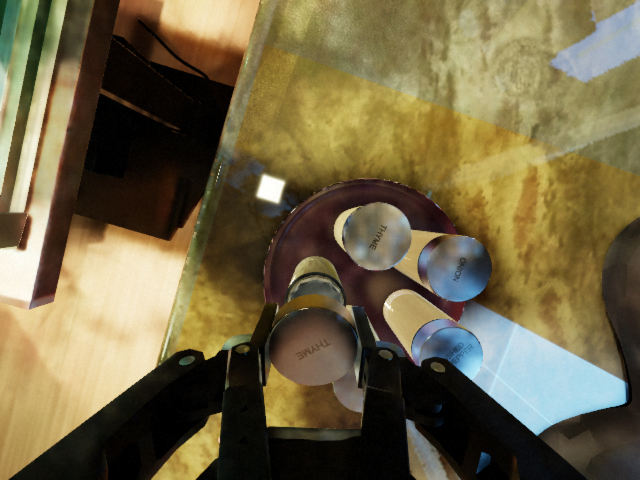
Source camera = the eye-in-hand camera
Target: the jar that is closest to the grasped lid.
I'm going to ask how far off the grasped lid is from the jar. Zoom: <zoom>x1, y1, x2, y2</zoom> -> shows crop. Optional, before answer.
<zoom>260, 240, 420, 400</zoom>
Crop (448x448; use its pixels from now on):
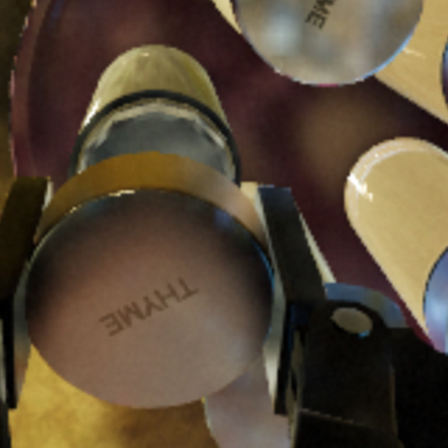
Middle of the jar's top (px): (155, 191)
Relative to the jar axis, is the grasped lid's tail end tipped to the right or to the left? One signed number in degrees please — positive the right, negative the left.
-1
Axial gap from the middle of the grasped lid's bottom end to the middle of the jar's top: 35.8 mm
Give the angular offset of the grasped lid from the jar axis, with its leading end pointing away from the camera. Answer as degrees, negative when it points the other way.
-9
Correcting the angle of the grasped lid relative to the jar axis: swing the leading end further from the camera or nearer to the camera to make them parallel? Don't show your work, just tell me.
Further
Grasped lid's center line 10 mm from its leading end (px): (148, 293)
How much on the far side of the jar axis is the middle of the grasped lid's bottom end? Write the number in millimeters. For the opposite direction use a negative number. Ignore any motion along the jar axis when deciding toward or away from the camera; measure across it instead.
-0.1
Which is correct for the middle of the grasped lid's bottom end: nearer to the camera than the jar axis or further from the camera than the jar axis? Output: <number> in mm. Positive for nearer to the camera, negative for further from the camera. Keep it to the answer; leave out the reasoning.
0.1
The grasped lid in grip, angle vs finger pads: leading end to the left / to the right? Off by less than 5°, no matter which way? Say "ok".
ok
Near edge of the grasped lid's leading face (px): (150, 150)
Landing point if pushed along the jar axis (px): (151, 190)
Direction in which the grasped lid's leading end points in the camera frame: [0.01, -0.24, 0.97]
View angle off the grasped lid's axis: 34°
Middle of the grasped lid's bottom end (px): (150, 258)
